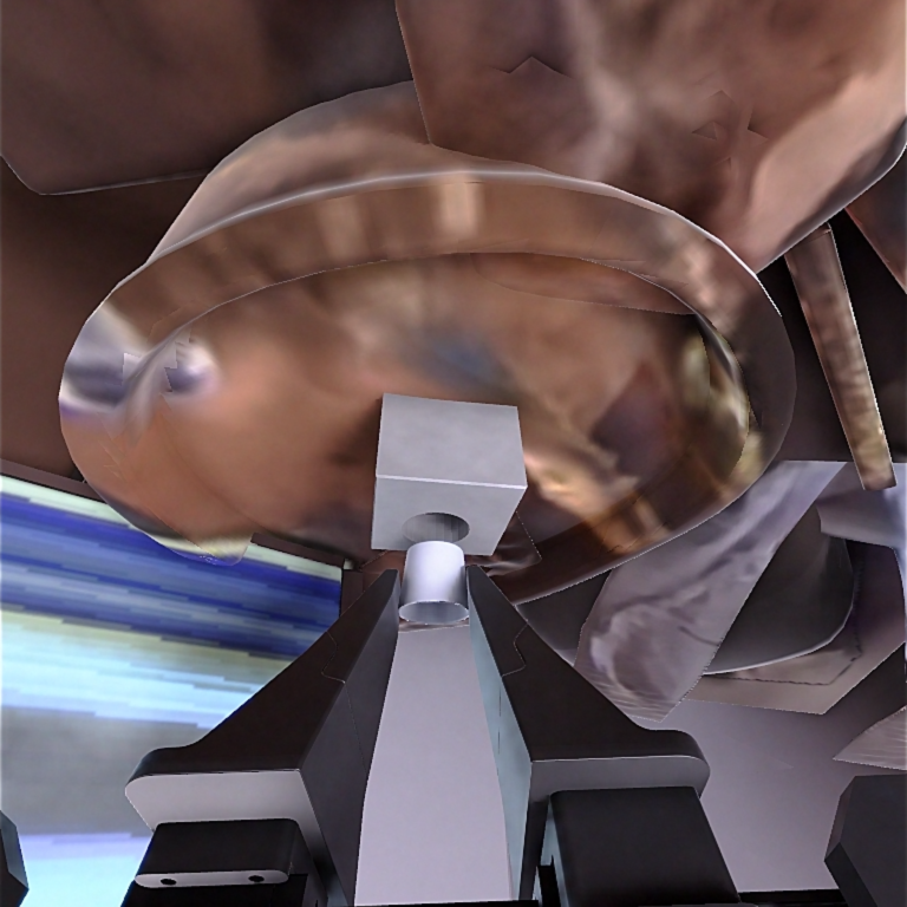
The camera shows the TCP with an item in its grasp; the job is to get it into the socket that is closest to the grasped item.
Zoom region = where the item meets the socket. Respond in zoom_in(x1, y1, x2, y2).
zoom_in(370, 500, 530, 660)
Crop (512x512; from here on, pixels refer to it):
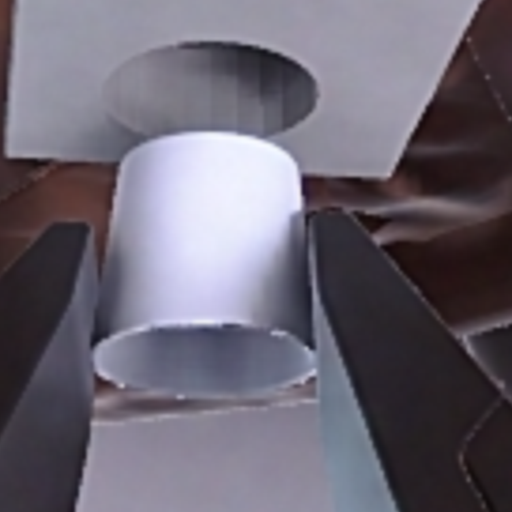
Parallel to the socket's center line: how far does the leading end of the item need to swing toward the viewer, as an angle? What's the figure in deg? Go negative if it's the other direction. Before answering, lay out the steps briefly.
If it were straight, the item would be seen about 64° from end-on
It's seen about 65° from end-on
Its rear end leans 65 - 64 = 1° away from the viewer, so its leading end points toward the viewer
=> -1
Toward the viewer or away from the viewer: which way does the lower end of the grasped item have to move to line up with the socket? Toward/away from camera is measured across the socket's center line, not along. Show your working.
Leading end at (209, 169), socket at (210, 96)
Gap along the axis ≈ 6.1 mm
Pushed straight in, it lands at (209, 115)
Its miss has a component of 19.3 px away from the viewer
Scale that way ≈ 4.65 px/mm
Offset = 19.3 / 4.65 = 4.2 mm
=> Toward
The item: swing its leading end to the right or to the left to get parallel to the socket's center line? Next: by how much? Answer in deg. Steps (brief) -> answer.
Leading end at (209, 169)
10 mm back along its center line: (207, 265)
If it were straight, that would be at (208, 264)
The difference has a component of 1.5 px to the left
At about 10.33 px/mm, that's 1.5 / 10.33 = 0.1 mm
Its rear end leans asin(0.1 / 10) = 1° that way, so its leading end points to the right
=> 1 degree left
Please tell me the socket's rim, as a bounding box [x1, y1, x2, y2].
[101, 41, 319, 145]
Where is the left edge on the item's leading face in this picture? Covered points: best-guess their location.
(118, 168)
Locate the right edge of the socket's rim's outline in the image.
(319, 96)
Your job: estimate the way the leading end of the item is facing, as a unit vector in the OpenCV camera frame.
[0.00, -0.81, 0.59]
